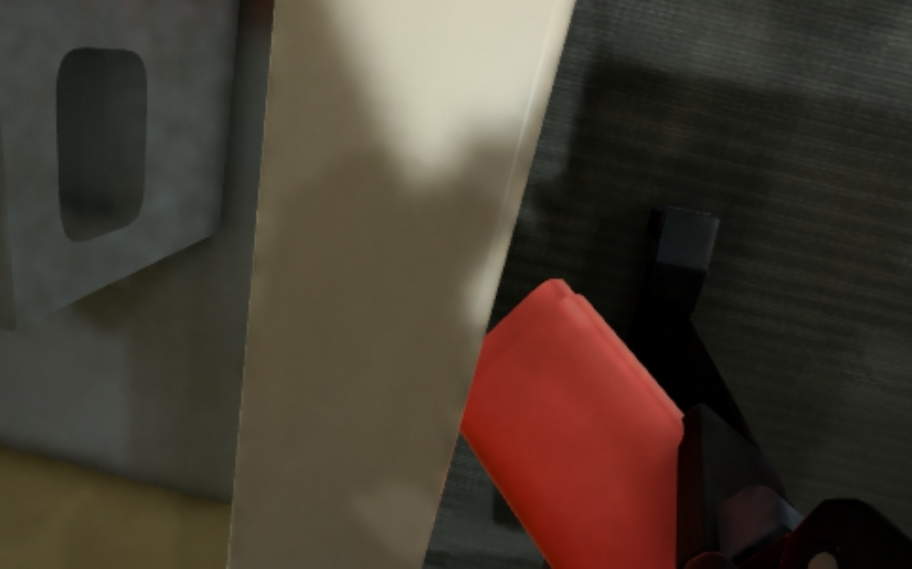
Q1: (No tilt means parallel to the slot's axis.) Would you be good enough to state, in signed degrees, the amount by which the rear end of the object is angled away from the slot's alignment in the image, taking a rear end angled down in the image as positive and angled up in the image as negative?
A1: +34°
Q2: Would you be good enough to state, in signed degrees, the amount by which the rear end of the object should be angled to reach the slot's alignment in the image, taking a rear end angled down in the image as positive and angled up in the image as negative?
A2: -34°
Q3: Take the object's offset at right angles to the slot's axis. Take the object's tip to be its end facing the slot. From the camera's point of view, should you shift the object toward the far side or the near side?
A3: The near side
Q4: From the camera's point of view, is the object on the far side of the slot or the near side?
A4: The far side
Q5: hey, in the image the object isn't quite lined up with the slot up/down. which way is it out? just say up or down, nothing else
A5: down
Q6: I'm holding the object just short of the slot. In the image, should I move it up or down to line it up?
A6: up
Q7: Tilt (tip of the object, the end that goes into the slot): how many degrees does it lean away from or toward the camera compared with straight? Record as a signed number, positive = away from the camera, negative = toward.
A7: 20°
